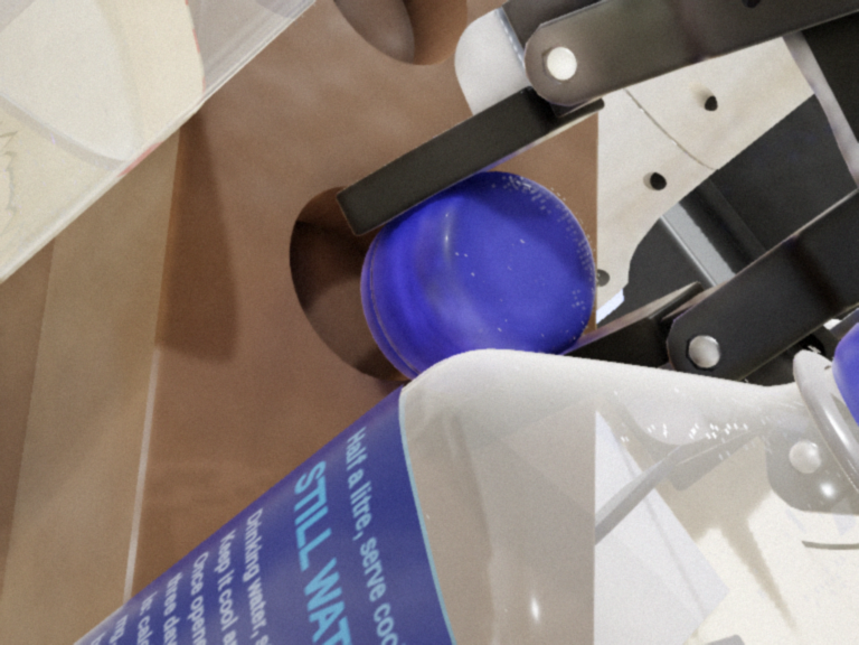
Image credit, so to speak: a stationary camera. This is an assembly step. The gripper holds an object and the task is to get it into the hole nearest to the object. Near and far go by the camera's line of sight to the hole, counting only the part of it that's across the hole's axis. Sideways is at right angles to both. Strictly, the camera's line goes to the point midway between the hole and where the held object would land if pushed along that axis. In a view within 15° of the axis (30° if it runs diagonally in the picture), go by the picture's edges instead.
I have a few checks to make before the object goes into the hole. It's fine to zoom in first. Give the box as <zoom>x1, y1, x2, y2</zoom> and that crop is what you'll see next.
<zoom>160, 130, 670, 640</zoom>
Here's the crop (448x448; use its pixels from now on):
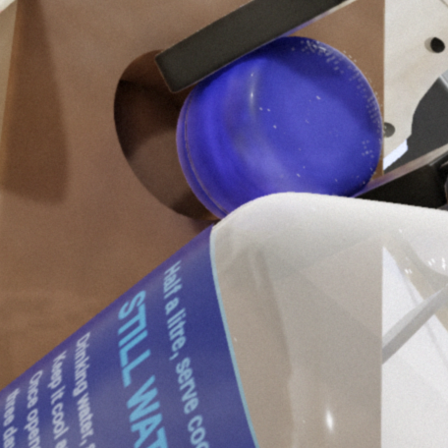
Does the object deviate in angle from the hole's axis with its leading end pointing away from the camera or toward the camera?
Away
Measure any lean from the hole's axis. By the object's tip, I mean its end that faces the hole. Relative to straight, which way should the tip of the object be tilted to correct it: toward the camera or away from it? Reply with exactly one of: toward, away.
toward
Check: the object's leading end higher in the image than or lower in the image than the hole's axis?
Lower
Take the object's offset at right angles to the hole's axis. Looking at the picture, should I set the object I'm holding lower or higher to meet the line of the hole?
higher
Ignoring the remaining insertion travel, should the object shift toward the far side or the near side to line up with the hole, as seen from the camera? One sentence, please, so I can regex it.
It should shift toward the near side.
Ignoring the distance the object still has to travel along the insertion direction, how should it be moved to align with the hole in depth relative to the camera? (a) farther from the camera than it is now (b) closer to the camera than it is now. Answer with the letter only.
b
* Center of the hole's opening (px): (187, 134)
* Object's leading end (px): (245, 152)
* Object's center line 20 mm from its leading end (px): (309, 120)
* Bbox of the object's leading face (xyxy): [172, 73, 314, 233]
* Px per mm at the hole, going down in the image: 5.7
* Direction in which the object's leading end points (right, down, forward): [-0.53, 0.26, 0.81]
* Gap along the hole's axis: 8 mm
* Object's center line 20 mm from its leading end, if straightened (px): (322, 110)
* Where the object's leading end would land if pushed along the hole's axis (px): (214, 169)
